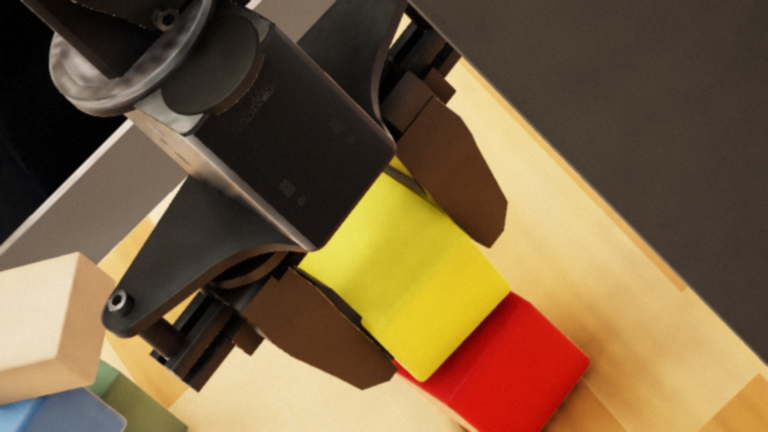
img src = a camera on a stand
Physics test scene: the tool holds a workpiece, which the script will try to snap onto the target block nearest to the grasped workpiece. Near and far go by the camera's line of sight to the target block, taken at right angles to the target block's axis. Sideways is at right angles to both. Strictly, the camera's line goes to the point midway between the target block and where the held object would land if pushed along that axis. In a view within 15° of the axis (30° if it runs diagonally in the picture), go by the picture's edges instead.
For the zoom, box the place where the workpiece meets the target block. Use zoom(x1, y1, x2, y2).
zoom(300, 122, 610, 432)
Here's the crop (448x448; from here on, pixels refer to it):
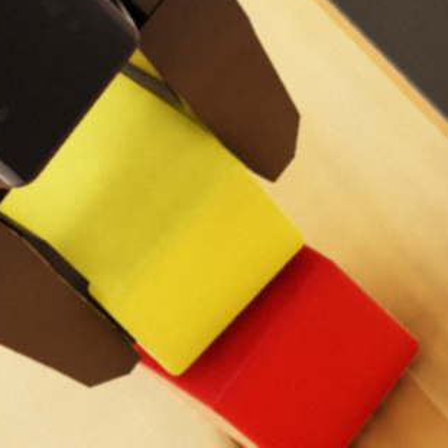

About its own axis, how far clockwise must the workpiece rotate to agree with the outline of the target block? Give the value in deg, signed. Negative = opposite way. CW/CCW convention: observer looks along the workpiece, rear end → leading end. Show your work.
Across its leading end, its midline runs from x=120, y=327 to x=250, y=190
Matched to the target block, that would run from x=126, y=332 to x=243, y=184
So it's rolled about 6° clockwise
Final answer: -6

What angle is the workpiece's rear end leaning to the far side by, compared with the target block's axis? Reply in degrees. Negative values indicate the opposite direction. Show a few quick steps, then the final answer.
If it were straight, the workpiece would be seen about 48° from end-on
It's seen about 32° from end-on
Its rear end leans 48 - 32 = 16° to the near side, so its leading end points to the far side
Final answer: -16

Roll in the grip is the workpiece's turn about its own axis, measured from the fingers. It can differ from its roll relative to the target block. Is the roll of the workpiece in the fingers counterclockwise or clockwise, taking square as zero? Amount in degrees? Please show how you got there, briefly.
Across its leading end, its midline runs from x=120, y=327 to x=250, y=190
Square in the fingers, that would run from x=127, y=333 to x=243, y=184
So it's rolled about 6° clockwise
Final answer: 6 degrees clockwise

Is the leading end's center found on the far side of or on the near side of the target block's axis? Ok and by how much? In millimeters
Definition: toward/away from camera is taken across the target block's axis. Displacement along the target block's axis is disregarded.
5.4 mm to the far side
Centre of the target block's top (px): x=218, y=299
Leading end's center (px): x=185, y=258
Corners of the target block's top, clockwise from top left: x=221, y=192, x=330, y=258, x=215, y=409, x=108, y=338
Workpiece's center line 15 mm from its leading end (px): x=150, y=220
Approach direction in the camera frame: [0.56, 0.52, 0.65]
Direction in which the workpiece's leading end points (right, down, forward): [0.37, 0.42, 0.83]
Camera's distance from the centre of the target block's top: 67.9 cm
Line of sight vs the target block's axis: 47 degrees
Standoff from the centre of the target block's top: 6.1 mm
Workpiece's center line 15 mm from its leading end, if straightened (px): x=132, y=210
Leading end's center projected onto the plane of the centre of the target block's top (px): x=206, y=277
